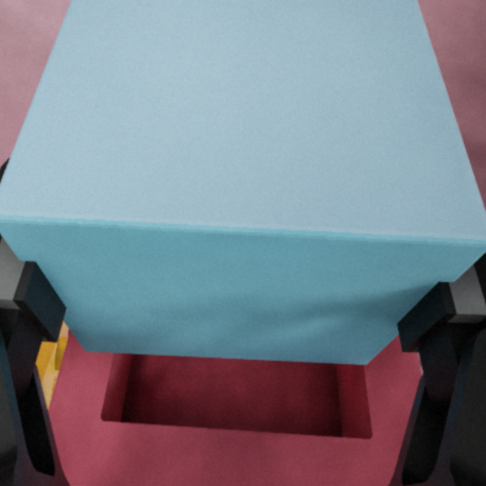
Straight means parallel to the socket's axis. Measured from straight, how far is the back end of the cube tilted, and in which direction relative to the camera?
5°, toward the camera

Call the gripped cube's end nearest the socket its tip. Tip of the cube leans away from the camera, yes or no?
Yes

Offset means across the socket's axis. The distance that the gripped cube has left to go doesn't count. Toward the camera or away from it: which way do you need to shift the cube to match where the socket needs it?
Toward

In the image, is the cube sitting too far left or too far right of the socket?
Left

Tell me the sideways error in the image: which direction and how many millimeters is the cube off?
Left, 6 mm

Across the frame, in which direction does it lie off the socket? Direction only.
left
